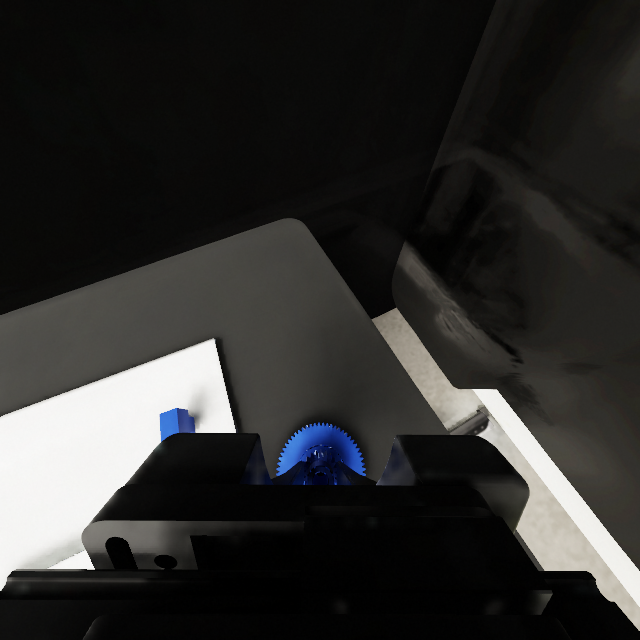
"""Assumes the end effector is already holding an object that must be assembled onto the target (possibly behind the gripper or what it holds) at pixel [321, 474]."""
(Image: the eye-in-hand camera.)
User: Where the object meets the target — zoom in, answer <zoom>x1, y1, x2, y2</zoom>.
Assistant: <zoom>220, 410, 360, 550</zoom>
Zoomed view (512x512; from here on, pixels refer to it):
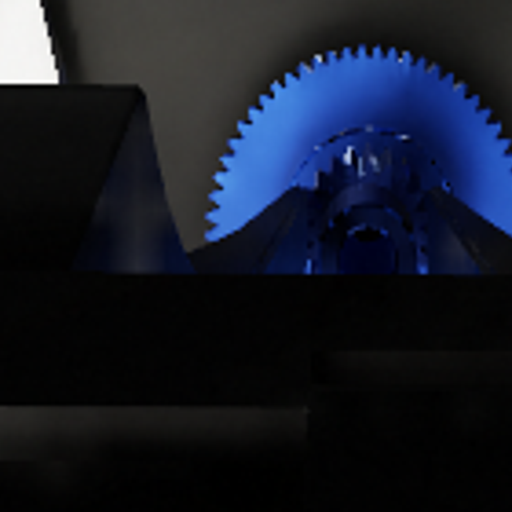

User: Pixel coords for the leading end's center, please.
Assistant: (366, 214)

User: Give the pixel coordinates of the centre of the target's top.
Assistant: (369, 235)

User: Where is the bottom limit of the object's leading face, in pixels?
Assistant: (366, 288)

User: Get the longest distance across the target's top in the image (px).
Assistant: 223 px

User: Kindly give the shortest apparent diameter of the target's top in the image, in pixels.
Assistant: 185 px

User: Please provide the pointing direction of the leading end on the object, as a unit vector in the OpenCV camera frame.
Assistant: [-0.01, 0.28, 0.96]

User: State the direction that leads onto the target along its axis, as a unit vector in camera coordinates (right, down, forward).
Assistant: [0.00, 0.45, 0.89]

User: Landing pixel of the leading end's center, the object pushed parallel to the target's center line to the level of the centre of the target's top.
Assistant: (366, 211)

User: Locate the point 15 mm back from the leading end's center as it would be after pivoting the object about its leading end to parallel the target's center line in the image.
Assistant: (366, 228)

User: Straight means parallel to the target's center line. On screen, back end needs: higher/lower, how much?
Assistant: Higher, 10°

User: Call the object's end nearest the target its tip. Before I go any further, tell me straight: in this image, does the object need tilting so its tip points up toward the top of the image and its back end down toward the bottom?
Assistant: No

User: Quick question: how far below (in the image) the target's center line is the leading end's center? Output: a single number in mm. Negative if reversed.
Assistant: -3.6

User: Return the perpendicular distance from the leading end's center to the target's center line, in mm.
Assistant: 3.7 mm
